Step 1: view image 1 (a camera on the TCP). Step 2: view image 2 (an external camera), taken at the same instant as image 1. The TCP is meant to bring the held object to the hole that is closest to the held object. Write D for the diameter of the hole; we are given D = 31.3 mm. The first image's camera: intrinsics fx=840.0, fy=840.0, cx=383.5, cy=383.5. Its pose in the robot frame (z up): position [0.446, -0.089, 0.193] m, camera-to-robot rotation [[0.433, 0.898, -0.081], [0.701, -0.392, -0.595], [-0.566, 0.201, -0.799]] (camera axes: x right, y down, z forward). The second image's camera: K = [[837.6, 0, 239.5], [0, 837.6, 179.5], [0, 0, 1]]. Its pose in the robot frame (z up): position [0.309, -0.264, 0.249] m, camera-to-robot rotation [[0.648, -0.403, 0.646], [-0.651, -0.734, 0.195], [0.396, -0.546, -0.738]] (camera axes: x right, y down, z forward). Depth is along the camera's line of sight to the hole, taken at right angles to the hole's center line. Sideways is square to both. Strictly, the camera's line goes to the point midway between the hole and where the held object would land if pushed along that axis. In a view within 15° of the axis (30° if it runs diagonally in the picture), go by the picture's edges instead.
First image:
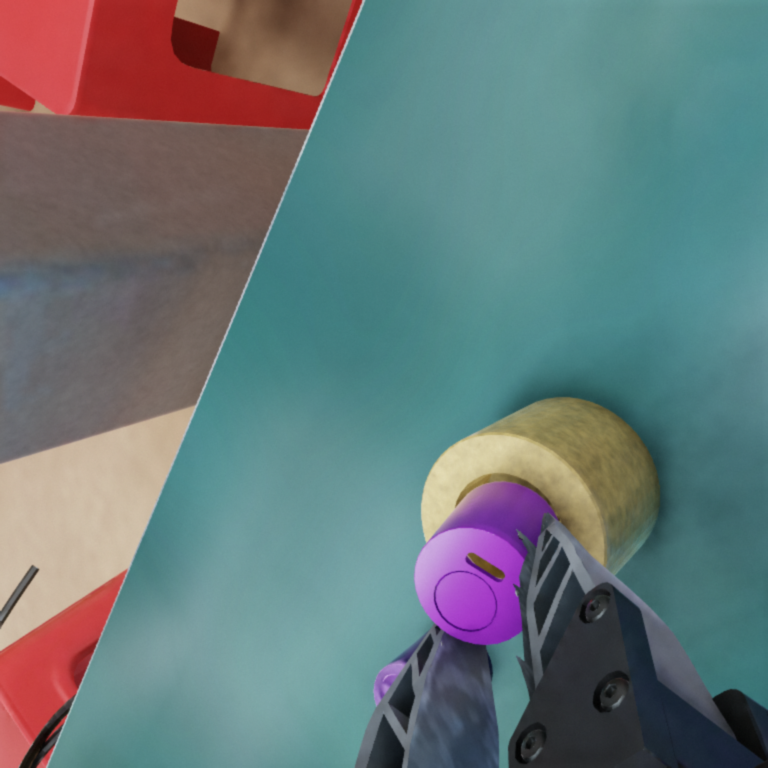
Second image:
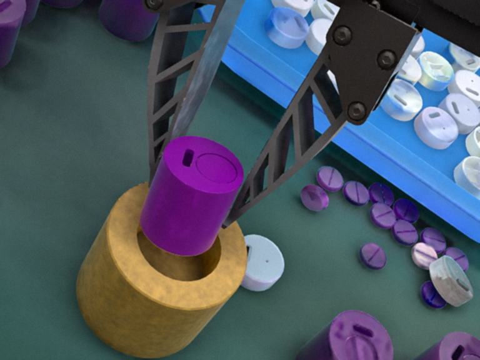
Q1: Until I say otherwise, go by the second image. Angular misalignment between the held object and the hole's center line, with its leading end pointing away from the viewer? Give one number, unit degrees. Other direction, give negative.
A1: -9.8
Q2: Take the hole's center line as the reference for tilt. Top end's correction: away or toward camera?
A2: toward
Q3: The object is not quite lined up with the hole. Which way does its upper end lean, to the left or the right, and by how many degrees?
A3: To the left, 8.1°
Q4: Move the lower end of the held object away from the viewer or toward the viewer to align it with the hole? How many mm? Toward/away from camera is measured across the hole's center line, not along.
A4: toward, 0.5 mm
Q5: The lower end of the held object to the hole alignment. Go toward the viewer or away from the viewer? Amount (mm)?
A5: toward, 0.5 mm
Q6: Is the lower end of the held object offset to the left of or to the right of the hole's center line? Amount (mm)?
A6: left, 3.5 mm
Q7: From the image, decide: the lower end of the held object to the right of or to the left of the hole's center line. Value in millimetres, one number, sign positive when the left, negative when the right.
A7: +3.5
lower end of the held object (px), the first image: (507, 533)
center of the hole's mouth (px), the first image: (506, 532)
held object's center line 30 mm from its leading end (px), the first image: (473, 587)
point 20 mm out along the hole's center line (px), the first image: (468, 561)
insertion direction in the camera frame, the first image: [0.57, -0.20, 0.80]
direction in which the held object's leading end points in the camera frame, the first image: [0.37, -0.22, 0.90]
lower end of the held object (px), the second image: (177, 226)
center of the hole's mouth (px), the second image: (179, 241)
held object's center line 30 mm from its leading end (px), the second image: (204, 163)
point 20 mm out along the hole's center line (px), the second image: (200, 211)
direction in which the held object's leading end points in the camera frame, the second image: [-0.34, 0.72, 0.61]
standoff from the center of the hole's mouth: 5.5 mm
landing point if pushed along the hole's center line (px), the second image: (172, 234)
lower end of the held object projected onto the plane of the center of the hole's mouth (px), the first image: (516, 525)
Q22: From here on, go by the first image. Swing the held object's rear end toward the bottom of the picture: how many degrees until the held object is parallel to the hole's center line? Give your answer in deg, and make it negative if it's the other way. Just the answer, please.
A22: -9.0
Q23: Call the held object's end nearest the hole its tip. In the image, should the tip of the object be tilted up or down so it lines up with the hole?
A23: down
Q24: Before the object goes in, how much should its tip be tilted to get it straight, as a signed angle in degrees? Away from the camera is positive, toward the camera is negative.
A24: -9.0°
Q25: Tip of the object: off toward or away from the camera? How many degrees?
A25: Away, 9.0°
